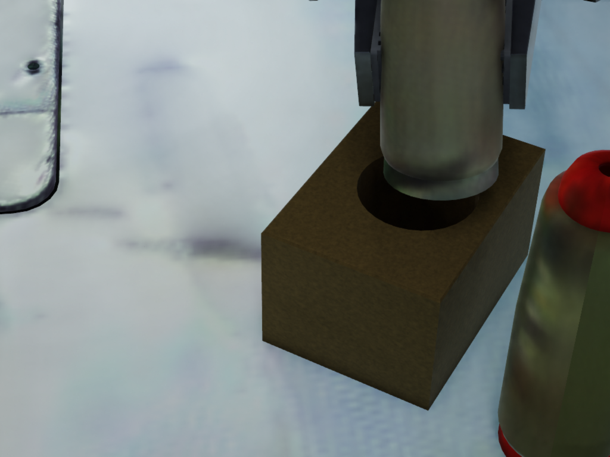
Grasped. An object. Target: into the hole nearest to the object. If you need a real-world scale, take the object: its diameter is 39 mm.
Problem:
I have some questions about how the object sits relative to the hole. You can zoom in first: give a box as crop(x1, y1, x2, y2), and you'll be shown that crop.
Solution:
crop(250, 0, 610, 360)
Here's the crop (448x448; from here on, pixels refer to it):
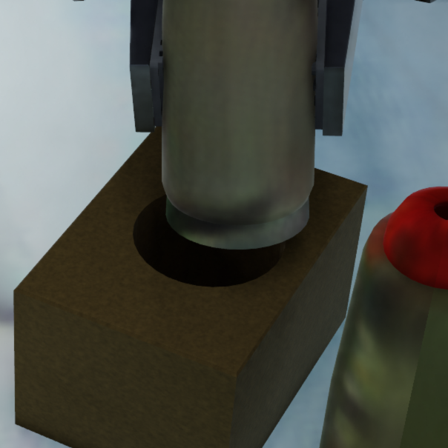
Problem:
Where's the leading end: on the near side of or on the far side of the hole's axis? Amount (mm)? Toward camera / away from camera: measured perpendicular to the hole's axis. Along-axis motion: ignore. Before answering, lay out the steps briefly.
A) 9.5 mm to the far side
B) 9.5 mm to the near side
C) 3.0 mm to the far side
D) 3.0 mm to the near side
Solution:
Leading end at (237,212), hole at (209,235)
Gap along the axis ≈ 11.4 mm
Pushed straight in, it lands at (233,245)
Its miss has a component of 7.4 px to the near side
Scale that way ≈ 2.43 px/mm
Offset = 7.4 / 2.43 = 3.0 mm
Answer: D
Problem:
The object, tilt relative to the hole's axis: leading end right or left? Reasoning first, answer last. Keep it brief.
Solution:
Leading end at (237,212)
50 mm back along its center line: (239,36)
If it were straight, that would be at (253,53)
The difference has a component of 15.6 px left
At about 4.12 px/mm, that's 15.6 / 4.12 = 3.8 mm
Its upper end leans asin(3.8 / 50) = 4° that way, so its leading end points right
Answer: right
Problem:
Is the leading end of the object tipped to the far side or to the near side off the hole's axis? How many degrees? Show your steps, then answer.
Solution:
If it were straight, the object would be seen about 50° from end-on
It's seen about 60° from end-on
Its upper end leans 60 - 50 = 10° to the far side, so its leading end points to the near side
Answer: near side, 10°
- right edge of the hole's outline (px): (285,242)
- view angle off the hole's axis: 50°
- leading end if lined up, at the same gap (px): (212,202)
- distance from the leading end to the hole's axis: 7.5 mm
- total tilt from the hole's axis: 10°
